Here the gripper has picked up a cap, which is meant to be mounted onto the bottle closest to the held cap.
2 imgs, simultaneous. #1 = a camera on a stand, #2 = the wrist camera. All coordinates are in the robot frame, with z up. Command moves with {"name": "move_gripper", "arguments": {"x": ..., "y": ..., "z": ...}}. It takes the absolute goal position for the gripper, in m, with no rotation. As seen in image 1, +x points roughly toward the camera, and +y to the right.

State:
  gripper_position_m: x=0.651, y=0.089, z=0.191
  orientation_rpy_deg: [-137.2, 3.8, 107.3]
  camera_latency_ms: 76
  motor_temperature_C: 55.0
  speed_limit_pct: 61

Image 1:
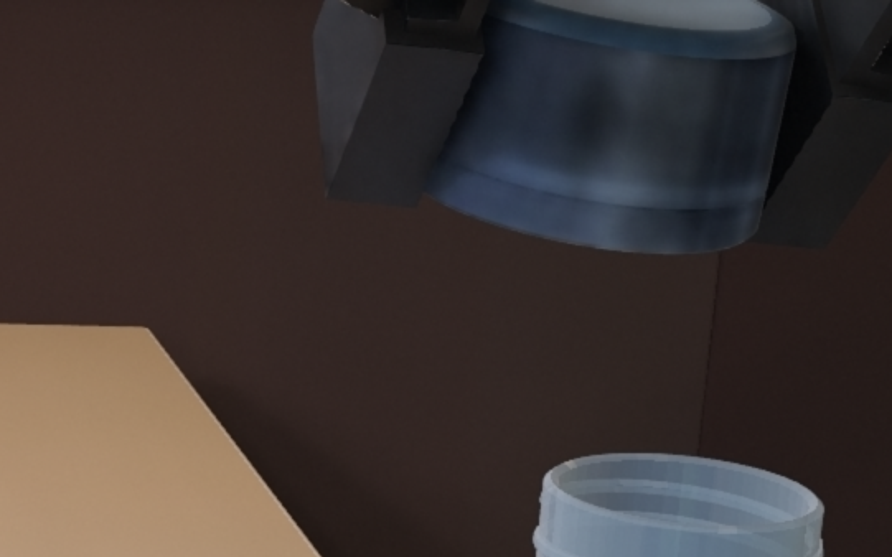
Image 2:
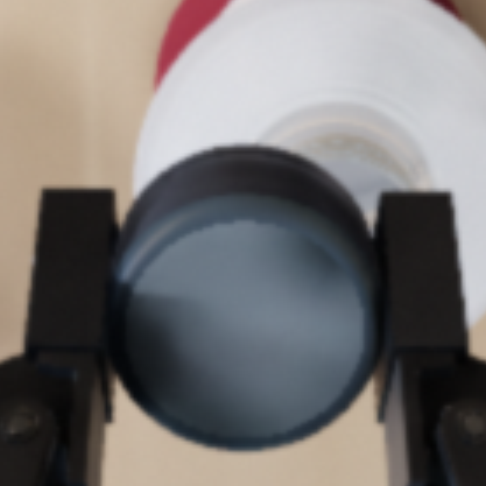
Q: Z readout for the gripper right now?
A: 0.191 m
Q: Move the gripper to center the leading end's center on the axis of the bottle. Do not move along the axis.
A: {"name": "move_gripper", "arguments": {"x": 0.650, "y": 0.101, "z": 0.191}}
